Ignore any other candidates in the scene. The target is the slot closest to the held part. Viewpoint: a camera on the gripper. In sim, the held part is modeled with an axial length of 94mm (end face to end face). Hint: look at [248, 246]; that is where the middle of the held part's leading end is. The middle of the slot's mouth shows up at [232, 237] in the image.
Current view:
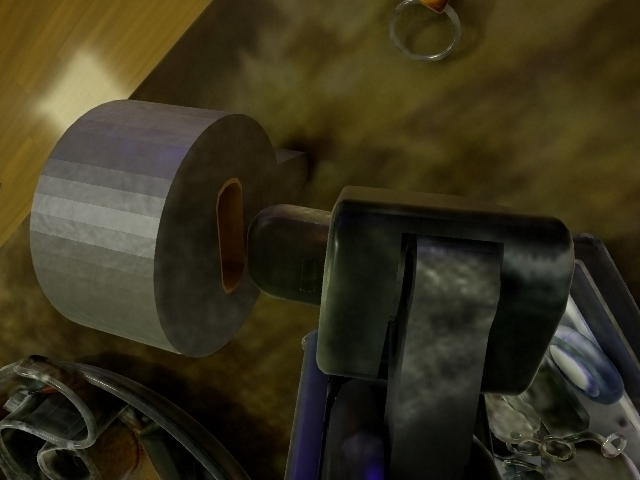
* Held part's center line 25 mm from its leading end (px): [316, 259]
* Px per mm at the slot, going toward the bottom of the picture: 2.9
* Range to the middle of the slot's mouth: 16.9 cm
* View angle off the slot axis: 63°
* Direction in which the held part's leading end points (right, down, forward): [-0.97, -0.18, 0.14]
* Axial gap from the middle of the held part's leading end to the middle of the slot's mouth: 0.0031 m
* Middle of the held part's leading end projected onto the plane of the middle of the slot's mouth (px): [240, 244]
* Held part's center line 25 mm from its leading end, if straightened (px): [313, 260]
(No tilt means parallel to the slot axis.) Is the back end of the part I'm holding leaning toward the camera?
No.
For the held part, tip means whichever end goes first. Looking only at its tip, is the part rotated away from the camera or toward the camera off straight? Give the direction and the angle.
Toward the camera, 8°
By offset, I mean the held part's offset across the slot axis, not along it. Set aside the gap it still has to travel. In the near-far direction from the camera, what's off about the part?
It's too far from the camera.
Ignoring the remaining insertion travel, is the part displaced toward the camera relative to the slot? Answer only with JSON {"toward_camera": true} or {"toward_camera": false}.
{"toward_camera": false}
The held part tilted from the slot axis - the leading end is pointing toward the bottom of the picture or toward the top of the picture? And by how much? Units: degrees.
Down, 1°
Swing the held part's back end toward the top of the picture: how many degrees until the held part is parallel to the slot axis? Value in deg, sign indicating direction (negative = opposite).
-1
